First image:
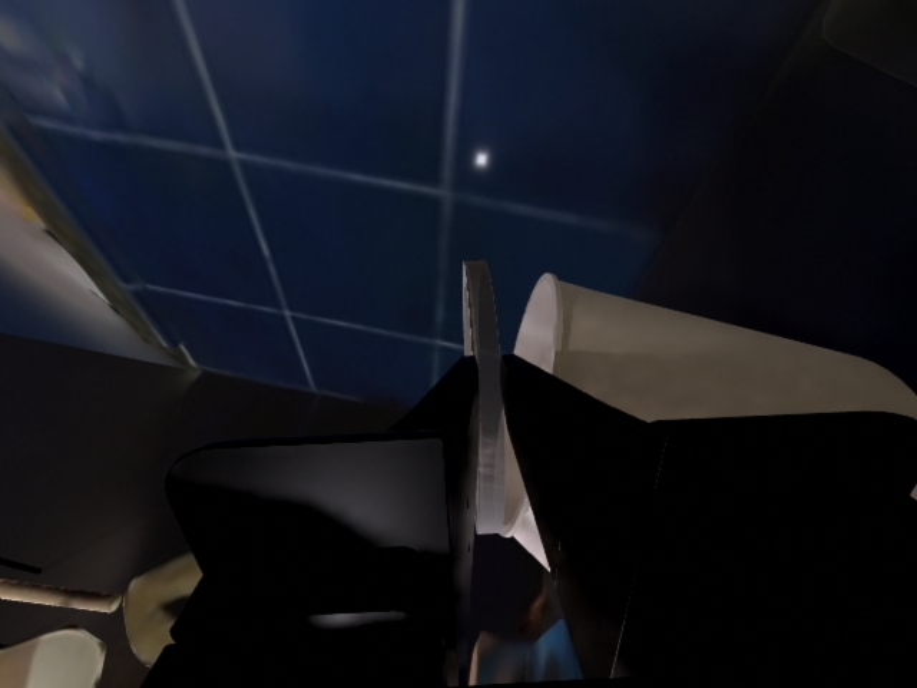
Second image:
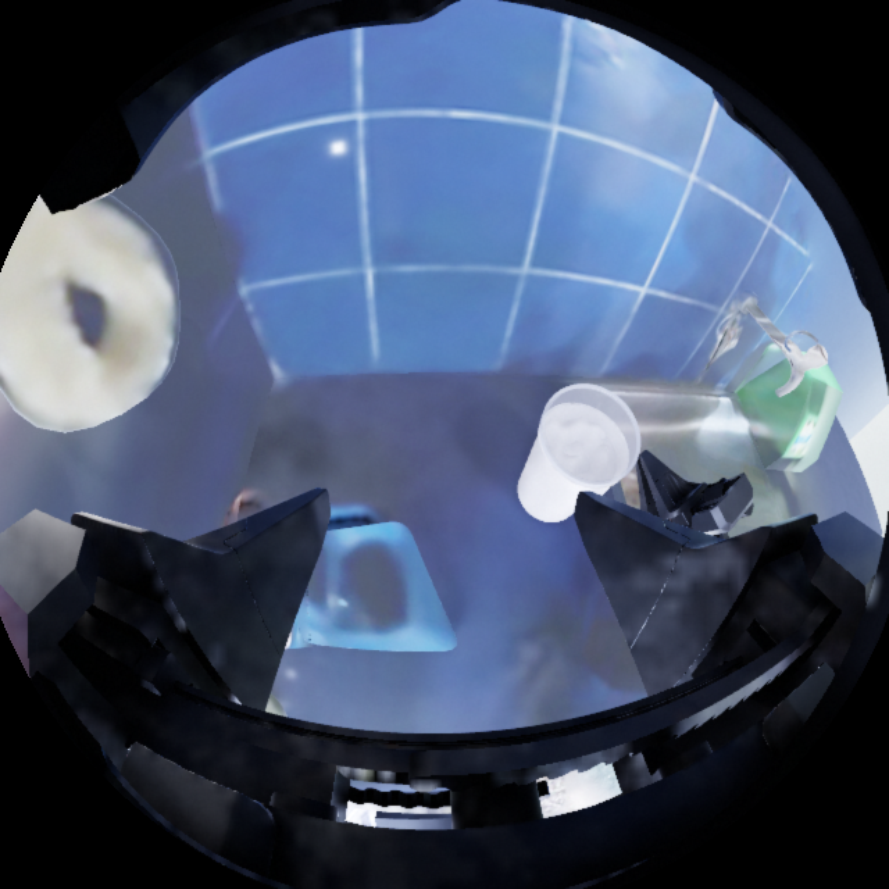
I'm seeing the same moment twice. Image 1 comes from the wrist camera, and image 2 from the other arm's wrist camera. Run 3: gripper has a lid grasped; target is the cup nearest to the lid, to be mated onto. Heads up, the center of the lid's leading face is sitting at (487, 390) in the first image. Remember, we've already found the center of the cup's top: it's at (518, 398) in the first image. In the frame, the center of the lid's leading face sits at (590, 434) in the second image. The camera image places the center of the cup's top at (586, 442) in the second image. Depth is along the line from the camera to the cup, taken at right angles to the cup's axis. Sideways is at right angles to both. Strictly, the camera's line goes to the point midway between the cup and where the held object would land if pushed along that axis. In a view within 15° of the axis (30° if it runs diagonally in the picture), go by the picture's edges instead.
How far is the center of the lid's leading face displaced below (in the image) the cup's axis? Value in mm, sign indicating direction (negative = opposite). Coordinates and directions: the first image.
-0.6

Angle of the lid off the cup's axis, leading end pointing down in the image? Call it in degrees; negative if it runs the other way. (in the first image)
-14

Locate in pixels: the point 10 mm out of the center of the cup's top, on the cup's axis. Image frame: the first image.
(496, 393)

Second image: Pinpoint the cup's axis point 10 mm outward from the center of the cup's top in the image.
(589, 437)

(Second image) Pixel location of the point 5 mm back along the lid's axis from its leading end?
(592, 432)

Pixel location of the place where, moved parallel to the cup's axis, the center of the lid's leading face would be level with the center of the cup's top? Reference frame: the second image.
(585, 441)

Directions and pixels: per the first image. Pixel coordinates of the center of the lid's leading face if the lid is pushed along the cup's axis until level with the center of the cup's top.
(518, 396)
